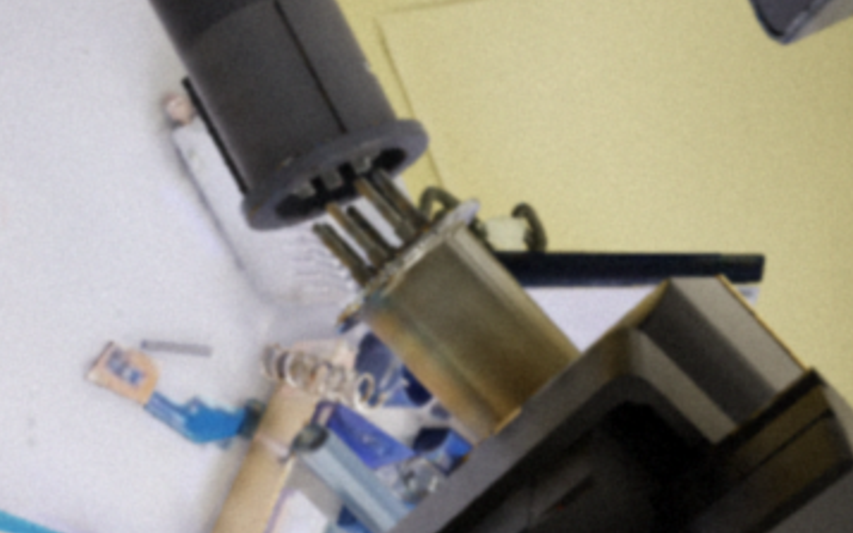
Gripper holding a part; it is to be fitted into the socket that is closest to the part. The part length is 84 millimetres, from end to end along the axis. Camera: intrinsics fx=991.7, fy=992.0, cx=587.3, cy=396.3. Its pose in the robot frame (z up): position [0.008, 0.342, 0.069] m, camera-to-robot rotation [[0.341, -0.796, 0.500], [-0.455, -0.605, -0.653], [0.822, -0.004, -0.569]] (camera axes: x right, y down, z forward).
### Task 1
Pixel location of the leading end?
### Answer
(344, 199)

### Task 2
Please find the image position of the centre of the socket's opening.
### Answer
(340, 184)

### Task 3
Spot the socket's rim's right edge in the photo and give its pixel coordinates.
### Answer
(405, 153)

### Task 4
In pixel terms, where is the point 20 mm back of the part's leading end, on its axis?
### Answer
(439, 299)

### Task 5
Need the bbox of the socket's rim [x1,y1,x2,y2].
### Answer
[274, 149, 405, 217]

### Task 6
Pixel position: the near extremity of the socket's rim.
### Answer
(332, 168)

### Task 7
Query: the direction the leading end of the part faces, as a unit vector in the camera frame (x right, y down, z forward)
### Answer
[-0.67, -0.73, -0.12]

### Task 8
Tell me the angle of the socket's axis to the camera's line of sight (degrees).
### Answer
77°

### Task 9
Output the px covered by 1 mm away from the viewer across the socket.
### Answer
1.5

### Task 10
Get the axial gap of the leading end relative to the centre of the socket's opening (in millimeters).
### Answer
3 mm

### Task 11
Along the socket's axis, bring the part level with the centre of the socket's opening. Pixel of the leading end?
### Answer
(336, 182)

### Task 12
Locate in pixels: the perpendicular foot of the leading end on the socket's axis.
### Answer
(349, 200)

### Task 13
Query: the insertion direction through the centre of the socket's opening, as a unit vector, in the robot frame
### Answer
[0.51, 0.79, -0.33]

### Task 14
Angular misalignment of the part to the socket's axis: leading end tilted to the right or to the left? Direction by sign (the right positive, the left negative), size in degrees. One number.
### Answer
-16

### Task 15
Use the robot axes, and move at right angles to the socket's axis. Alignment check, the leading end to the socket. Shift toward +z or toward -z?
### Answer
-z

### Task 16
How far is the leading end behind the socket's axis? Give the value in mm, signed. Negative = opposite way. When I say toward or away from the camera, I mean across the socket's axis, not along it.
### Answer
-2

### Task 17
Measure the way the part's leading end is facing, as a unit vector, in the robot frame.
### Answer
[0.29, 0.83, -0.48]
